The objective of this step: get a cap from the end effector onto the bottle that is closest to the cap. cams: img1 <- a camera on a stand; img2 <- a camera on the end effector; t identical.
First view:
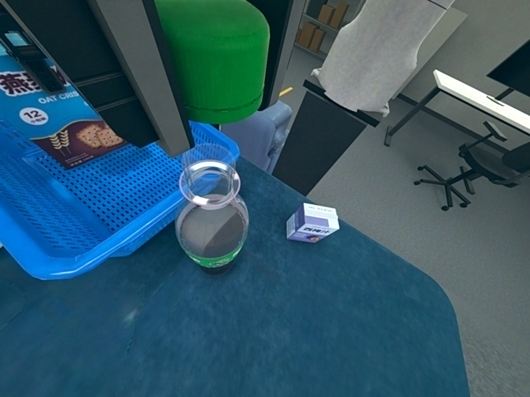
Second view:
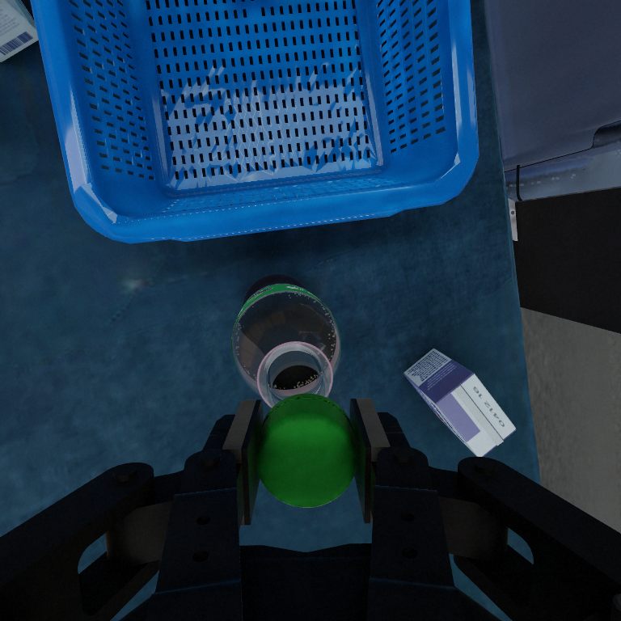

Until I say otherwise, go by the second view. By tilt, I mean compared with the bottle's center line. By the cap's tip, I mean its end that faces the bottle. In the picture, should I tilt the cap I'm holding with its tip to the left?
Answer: Yes
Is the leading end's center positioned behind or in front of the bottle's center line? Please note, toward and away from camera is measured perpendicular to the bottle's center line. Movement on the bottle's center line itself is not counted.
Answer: behind
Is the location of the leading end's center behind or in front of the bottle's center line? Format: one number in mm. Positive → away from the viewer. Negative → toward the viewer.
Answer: 3.9
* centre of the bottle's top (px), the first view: [209, 160]
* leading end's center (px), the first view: [212, 90]
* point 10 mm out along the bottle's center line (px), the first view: [208, 144]
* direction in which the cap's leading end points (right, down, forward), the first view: [-0.17, 0.45, 0.88]
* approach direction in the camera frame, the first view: [-0.24, 0.51, 0.83]
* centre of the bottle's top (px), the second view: [298, 391]
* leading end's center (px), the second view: [306, 438]
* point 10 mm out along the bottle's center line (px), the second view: [300, 400]
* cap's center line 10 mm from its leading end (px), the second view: [306, 452]
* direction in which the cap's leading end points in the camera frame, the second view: [-0.01, -0.16, 0.99]
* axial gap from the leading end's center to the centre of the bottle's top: 33.9 mm
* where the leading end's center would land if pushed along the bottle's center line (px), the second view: [298, 401]
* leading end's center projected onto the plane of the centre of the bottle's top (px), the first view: [215, 165]
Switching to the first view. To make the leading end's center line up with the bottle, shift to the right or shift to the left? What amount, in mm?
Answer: left, 2.3 mm
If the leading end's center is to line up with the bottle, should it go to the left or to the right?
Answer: left
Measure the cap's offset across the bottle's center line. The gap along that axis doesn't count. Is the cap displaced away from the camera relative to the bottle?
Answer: No
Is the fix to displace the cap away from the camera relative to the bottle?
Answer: Yes
